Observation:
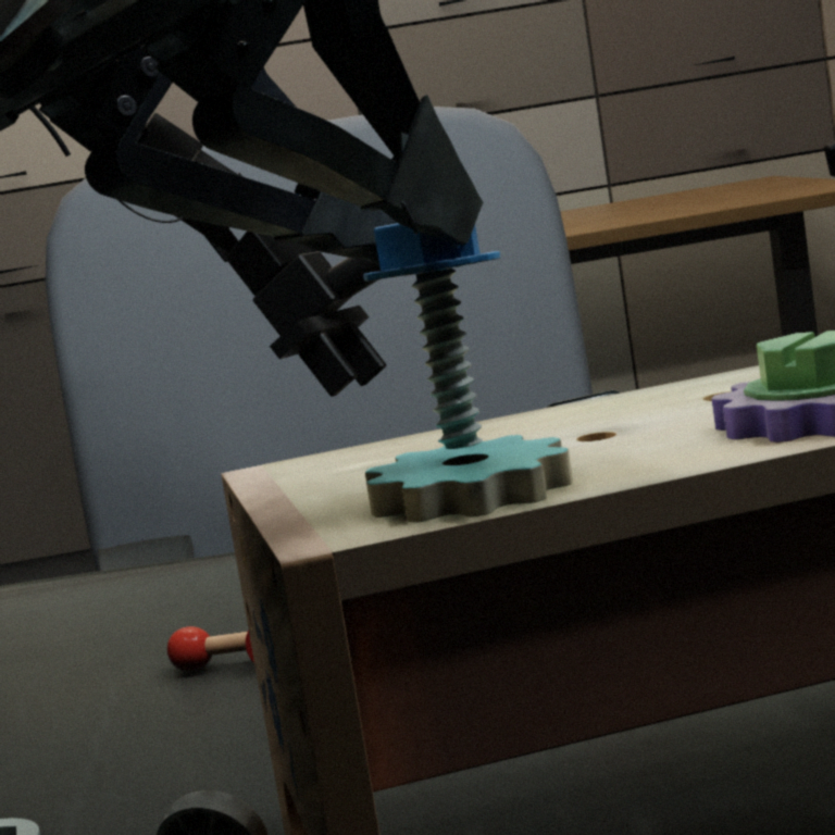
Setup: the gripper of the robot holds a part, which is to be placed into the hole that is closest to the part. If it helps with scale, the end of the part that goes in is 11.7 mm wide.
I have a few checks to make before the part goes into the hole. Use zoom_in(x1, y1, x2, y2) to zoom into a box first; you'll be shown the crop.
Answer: zoom_in(400, 310, 600, 510)
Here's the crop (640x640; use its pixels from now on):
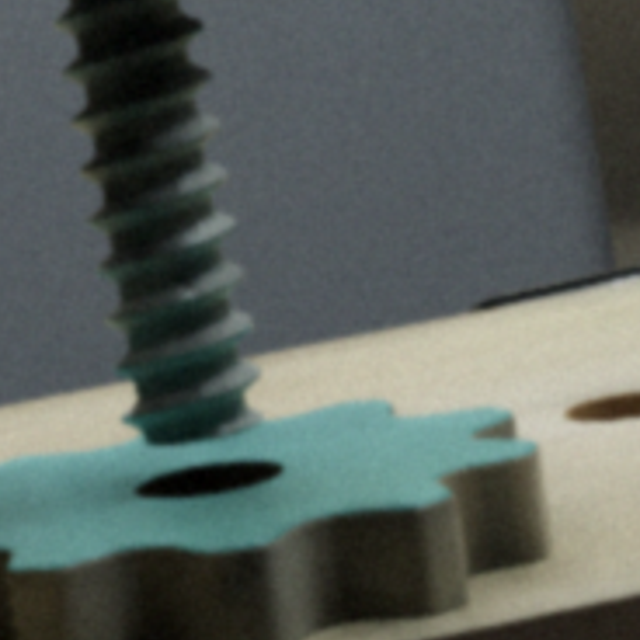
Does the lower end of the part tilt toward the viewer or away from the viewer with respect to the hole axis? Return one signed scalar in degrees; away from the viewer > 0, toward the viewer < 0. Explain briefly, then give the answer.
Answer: If it were straight, the part would be seen about 79° from end-on
It's seen about 83° from end-on
Its upper end leans 83 - 79 = 4° away from the viewer, so its lower end points toward the viewer
So: -4
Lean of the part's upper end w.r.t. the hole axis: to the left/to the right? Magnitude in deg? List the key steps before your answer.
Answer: Lower end at x=200, y=435
30 mm back along its center line: x=138, y=66
If it were straight, that would be at x=142, y=68
The difference has a component of 3.6 px to the left
At about 12.59 px/mm, that's 3.6 / 12.59 = 0.3 mm
Its upper end leans asin(0.3 / 30) = 1° that way, so its lower end points to the right
So: Left, 1°
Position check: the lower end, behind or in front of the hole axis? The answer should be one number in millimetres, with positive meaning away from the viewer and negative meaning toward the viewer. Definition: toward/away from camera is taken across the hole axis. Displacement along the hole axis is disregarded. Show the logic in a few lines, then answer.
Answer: Lower end at x=200, y=435, hole at x=208, y=479
Gap along the axis ≈ 3.3 mm
Pushed straight in, it lands at x=206, y=475
Its miss has a component of 4.4 px away from the viewer
Scale that way ≈ 2.5 px/mm
Offset = 4.4 / 2.5 = 1.8 mm
So: 1.8
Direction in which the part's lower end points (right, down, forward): [0.17, 0.98, 0.09]
